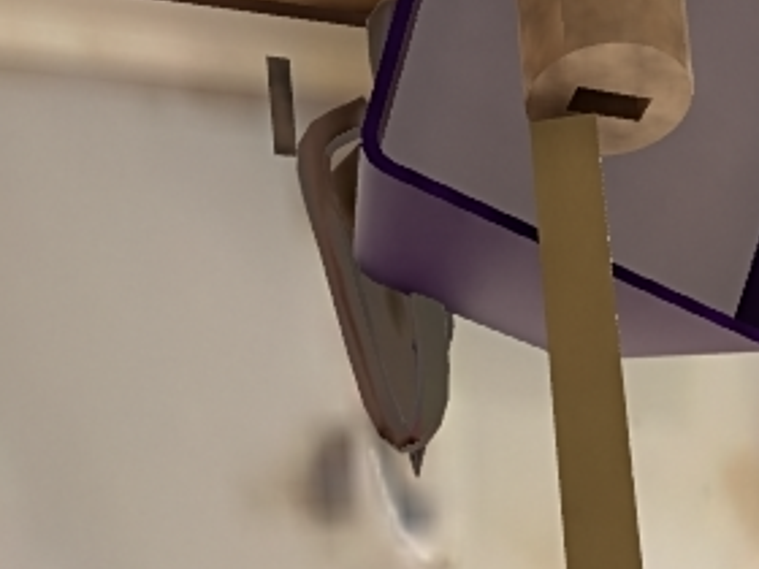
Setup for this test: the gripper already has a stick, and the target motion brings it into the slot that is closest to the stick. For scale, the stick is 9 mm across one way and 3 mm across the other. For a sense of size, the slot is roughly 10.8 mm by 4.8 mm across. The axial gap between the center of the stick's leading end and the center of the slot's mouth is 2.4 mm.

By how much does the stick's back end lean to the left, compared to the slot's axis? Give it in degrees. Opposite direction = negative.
-1
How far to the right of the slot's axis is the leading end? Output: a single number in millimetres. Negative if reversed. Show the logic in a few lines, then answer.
Leading end at (563, 126), slot at (609, 104)
Gap along the axis ≈ 2.4 mm
Pushed straight in, it lands at (562, 109)
Its miss has a component of 47.2 px to the left
Scale that way ≈ 7.36 px/mm
Offset = 47.2 / 7.36 = 6.4 mm
Answer: -6.4
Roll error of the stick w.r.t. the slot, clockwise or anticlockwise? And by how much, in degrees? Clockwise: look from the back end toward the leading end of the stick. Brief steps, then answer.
Across its leading end, its midline runs from (531, 131) to (596, 121)
Matched to the slot, that would run from (531, 120) to (595, 132)
So it's rolled about 24° anticlockwise
Answer: anticlockwise, 24°
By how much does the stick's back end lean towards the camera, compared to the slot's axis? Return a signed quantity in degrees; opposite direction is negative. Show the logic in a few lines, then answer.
If it were straight, the stick would be seen about 56° from end-on
It's seen about 47° from end-on
Its back end leans 56 - 47 = 9° nearer to the camera, so its leading end points further from the camera
Answer: 9
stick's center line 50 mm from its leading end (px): (595, 468)
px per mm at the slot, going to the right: 7.4
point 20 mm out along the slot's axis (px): (622, 246)
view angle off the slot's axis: 55°
